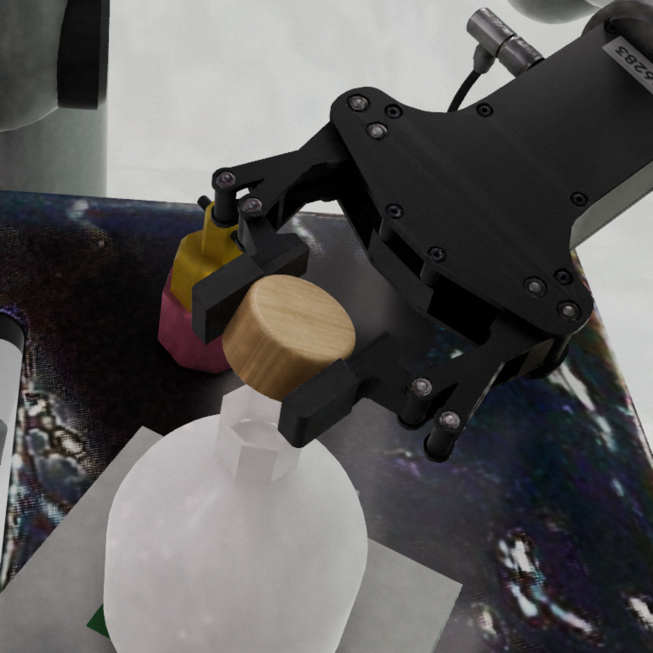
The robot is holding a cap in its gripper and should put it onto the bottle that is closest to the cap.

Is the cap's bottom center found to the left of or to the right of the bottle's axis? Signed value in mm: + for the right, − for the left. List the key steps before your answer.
Bottom at (275, 359), bottle at (263, 415)
Gap along the axis ≈ 21.2 mm
Pushed straight on, it lands at (264, 415)
Its miss has a component of 0.4 px to the right
Scale that way ≈ 3.77 px/mm
Offset = 0.4 / 3.77 = 0.1 mm
=> 0.1

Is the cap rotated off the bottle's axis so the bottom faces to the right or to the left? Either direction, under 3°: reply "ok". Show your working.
Bottom at (275, 359)
10 mm back along its center line: (292, 333)
If it were straight, that would be at (281, 331)
The difference has a component of 11.7 px to the right
At about 4.03 px/mm, that's 11.7 / 4.03 = 2.9 mm
Its top leans asin(2.9 / 10) = 17° that way, so its bottom points to the left
=> left

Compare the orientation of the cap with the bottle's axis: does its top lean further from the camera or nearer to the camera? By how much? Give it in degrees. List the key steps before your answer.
Bottom at (275, 359)
10 mm back along its center line: (292, 333)
If it were straight, that would be at (281, 331)
The difference has a component of 2.3 px further from the camera
At about 2.79 px/mm, that's 2.3 / 2.79 = 0.8 mm
Its top leans asin(0.8 / 10) = 5° that way, so its bottom points nearer to the camera
=> further, 5°

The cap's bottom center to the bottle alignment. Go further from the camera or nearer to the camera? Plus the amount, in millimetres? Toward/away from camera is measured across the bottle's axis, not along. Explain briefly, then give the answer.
Bottom at (275, 359), bottle at (263, 415)
Gap along the axis ≈ 21.2 mm
Pushed straight on, it lands at (264, 415)
Its miss has a component of 0.7 px further from the camera
Scale that way ≈ 2.8 px/mm
Offset = 0.7 / 2.8 = 0.2 mm
=> nearer, 0.2 mm

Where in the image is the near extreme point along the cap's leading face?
(268, 399)

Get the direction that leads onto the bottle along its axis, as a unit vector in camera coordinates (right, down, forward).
[-0.17, 0.71, 0.68]

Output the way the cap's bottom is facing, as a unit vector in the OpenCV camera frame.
[-0.46, 0.68, 0.58]
